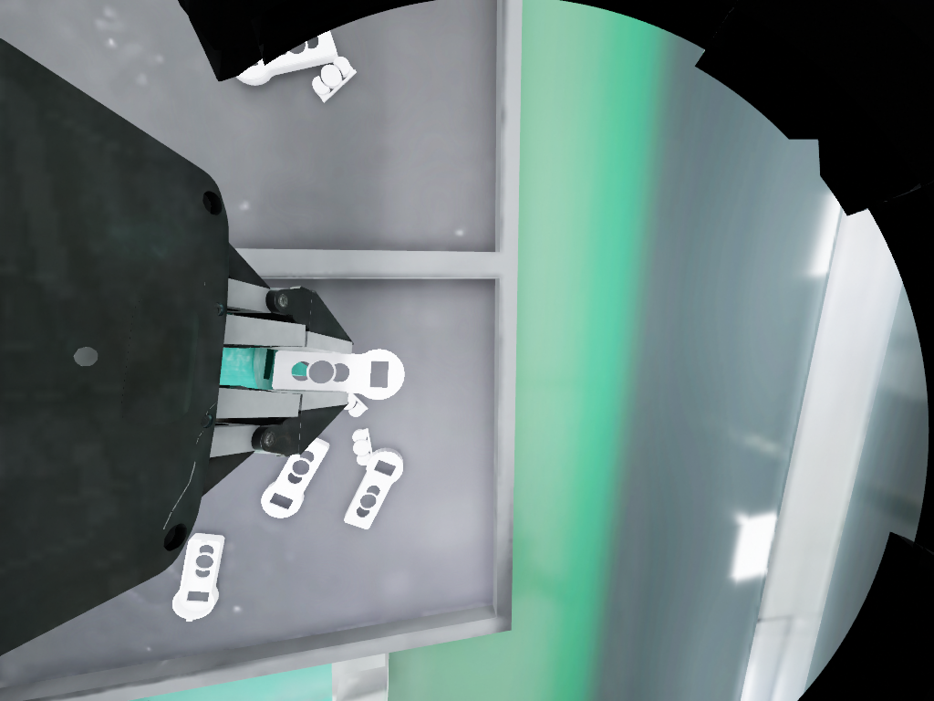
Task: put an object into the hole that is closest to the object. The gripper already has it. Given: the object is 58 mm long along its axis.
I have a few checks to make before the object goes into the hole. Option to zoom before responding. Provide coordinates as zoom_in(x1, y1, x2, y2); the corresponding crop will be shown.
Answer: zoom_in(230, 250, 430, 450)
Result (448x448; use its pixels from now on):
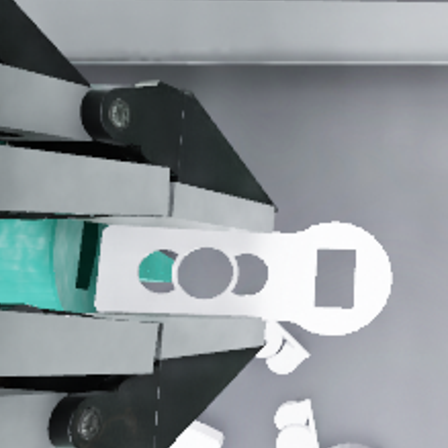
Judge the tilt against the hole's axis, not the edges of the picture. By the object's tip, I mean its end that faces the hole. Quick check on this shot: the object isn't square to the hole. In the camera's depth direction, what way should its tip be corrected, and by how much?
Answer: Away from the camera, 6°
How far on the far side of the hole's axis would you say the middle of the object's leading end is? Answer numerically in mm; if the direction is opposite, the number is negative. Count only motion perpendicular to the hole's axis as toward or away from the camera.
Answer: -0.3
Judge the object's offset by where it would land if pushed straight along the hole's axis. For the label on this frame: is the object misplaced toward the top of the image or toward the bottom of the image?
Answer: Bottom
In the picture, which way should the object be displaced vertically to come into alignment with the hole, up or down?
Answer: Up
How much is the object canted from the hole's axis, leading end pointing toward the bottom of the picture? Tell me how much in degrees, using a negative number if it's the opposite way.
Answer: 0
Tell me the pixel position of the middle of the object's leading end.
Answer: (103, 270)
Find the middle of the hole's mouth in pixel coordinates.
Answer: (89, 243)
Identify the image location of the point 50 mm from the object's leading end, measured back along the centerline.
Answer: (353, 280)
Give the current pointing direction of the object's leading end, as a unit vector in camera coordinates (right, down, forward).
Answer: [-0.96, -0.06, -0.26]
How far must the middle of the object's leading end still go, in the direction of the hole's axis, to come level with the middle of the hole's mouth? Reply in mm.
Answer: 3.2 mm
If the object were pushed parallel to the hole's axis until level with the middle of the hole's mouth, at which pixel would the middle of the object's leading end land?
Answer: (86, 269)
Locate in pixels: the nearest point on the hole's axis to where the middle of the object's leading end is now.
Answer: (106, 243)
